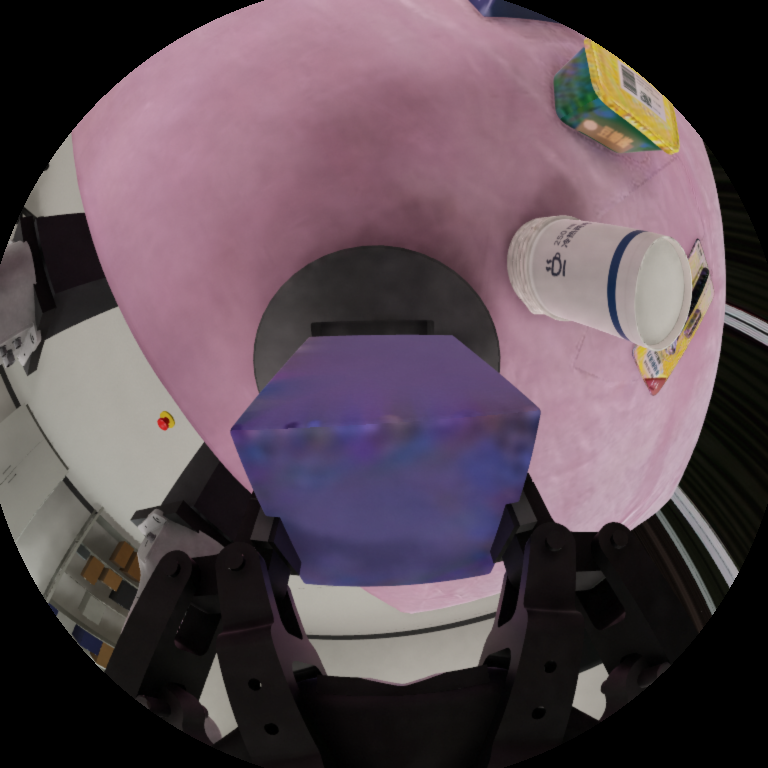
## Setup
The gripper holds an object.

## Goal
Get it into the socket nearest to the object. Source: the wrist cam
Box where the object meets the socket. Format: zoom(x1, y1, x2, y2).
zoom(140, 170, 550, 580)
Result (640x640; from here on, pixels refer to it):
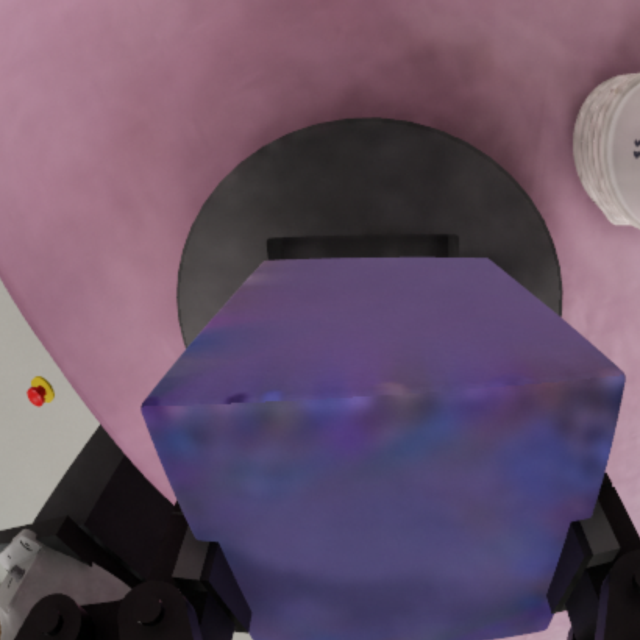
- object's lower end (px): (381, 369)
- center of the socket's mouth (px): (368, 329)
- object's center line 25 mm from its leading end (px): (383, 411)
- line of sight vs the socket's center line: 27 deg
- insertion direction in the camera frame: [-0.01, -0.46, 0.89]
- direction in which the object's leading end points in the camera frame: [-0.02, -0.37, 0.93]
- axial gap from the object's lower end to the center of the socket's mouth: 35 mm
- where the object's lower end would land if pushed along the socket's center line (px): (380, 321)

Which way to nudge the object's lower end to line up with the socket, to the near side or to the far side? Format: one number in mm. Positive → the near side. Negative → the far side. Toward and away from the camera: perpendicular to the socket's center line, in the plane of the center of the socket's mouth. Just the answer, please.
-3

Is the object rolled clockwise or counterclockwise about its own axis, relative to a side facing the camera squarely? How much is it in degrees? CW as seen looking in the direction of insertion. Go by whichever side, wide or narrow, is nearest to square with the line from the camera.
1 deg clockwise

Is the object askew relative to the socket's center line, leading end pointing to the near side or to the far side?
far side

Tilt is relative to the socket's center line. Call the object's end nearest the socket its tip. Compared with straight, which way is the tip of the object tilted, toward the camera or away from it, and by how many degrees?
Away from the camera, 5°
